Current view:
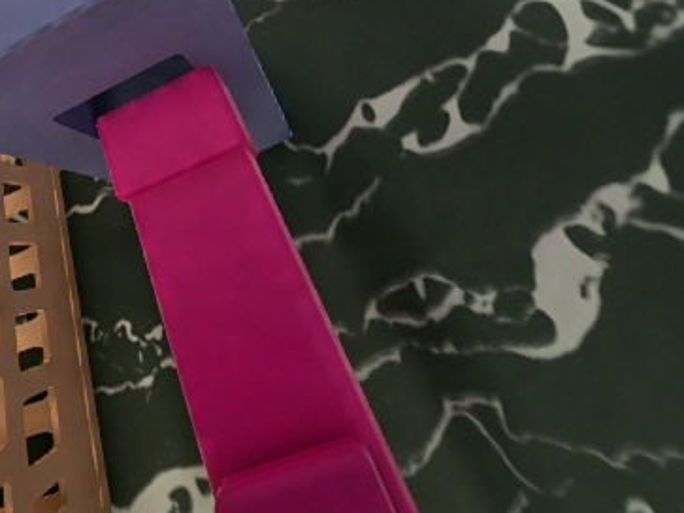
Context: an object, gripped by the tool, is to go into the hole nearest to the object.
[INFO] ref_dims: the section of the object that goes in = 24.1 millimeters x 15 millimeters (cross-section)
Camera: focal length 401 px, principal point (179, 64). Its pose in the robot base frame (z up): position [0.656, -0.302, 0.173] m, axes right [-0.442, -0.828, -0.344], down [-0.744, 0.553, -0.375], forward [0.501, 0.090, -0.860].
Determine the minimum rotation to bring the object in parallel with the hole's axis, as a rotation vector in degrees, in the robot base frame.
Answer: [0, 0, 0]
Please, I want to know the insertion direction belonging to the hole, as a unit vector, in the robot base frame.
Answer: [0.99, -0.13, 0.00]
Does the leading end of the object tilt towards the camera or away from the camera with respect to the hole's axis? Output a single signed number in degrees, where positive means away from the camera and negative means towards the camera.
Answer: 0
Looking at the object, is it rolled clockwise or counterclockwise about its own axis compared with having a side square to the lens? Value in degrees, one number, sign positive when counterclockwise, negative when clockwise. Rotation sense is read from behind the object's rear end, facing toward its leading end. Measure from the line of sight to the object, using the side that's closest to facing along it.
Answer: +13
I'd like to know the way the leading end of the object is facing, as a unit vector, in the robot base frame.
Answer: [0.99, -0.13, 0.01]
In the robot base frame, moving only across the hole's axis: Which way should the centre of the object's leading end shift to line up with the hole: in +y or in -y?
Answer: +y
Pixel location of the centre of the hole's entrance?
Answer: (135, 101)
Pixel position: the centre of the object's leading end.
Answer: (164, 101)
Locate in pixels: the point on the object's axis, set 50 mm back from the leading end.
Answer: (280, 417)
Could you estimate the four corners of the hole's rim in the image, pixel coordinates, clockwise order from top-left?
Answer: (48, 119), (180, 51), (209, 86), (100, 140)
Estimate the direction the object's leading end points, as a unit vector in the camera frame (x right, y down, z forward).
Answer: [-0.33, -0.81, 0.48]
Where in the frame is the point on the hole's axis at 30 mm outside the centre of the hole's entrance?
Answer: (186, 261)
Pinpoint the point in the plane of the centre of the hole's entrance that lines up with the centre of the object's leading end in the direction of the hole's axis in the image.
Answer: (160, 92)
